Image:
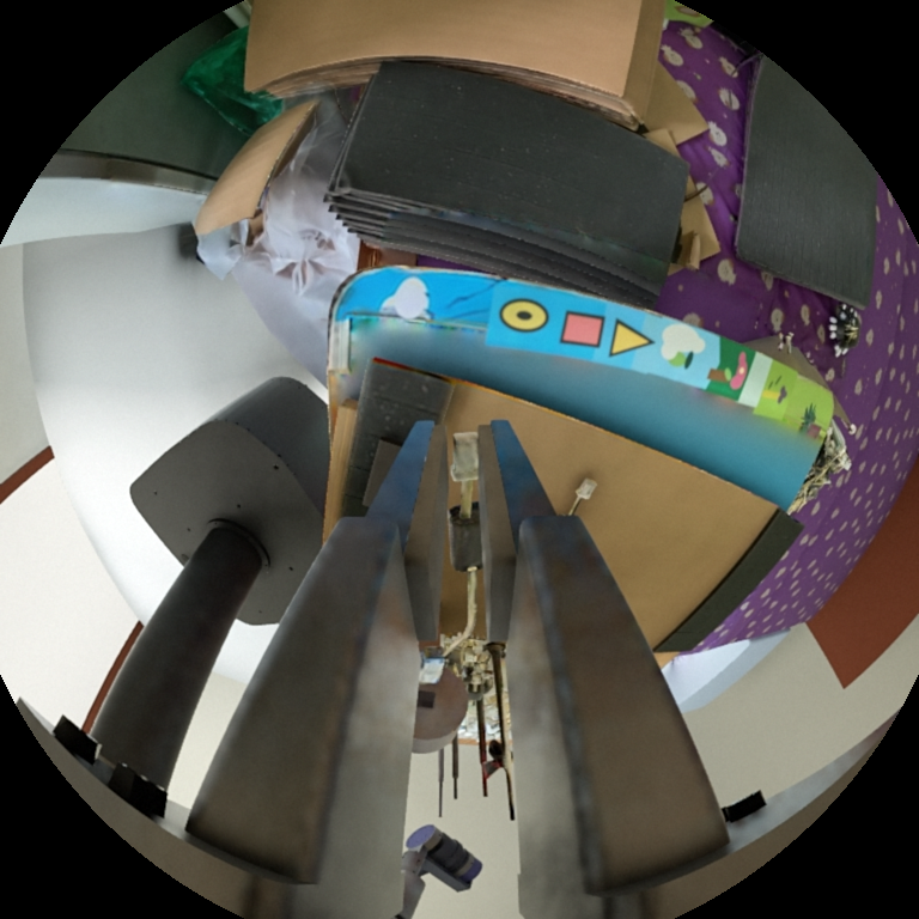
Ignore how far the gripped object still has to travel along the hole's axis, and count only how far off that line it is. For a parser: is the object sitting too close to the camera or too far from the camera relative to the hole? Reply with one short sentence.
It is too far from the camera.
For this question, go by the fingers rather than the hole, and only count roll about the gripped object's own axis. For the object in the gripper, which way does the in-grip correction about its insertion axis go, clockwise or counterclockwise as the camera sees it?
clockwise
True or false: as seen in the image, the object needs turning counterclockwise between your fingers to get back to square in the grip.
False
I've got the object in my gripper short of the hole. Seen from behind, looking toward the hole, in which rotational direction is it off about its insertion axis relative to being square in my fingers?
Counter-clockwise
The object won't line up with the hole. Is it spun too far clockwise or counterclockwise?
It's spun 16° too far counterclockwise.
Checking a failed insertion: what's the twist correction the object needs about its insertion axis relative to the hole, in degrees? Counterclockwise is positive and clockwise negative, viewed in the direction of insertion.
-16°
